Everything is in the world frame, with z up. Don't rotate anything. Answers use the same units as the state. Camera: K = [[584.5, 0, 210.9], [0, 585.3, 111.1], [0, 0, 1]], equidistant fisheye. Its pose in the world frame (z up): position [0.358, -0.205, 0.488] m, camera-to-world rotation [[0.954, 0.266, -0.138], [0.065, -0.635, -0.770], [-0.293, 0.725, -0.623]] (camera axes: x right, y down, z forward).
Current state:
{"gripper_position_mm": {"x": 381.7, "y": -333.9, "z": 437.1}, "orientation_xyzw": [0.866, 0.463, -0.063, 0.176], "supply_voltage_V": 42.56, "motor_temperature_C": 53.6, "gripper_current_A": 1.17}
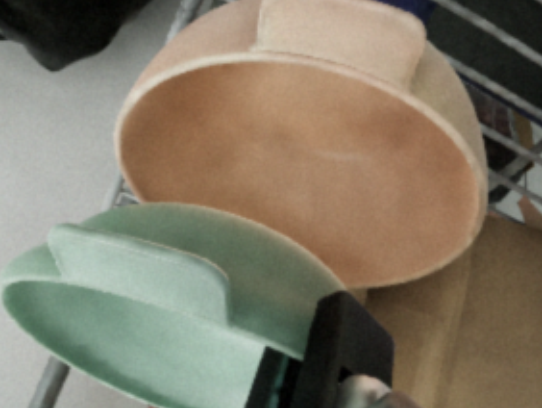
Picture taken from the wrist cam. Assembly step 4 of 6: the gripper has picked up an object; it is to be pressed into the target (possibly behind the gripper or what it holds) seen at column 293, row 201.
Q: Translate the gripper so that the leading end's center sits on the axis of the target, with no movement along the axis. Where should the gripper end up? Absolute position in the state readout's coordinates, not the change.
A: {"x": 397.0, "y": -315.8, "z": 437.1}
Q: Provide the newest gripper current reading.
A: 1.17 A
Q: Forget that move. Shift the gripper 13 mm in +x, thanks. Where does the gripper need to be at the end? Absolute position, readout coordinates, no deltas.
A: {"x": 394.7, "y": -333.9, "z": 437.1}
